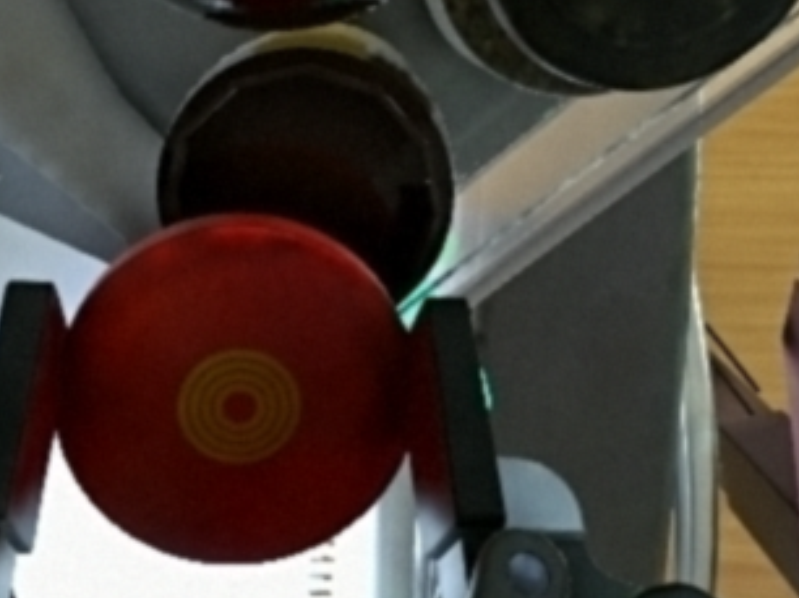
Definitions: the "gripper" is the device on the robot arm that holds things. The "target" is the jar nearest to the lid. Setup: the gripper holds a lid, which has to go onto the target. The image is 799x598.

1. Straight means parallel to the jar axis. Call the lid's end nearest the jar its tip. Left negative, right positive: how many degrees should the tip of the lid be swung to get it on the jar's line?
8°
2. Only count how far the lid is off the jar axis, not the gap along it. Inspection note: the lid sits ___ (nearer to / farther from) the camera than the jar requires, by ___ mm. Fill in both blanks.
Farther from, 28.9 mm
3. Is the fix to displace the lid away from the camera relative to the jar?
No
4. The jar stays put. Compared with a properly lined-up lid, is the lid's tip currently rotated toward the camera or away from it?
The tip is rotated 7° away from the camera.
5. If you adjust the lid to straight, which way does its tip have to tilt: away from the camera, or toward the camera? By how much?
Toward the camera, 7 degrees
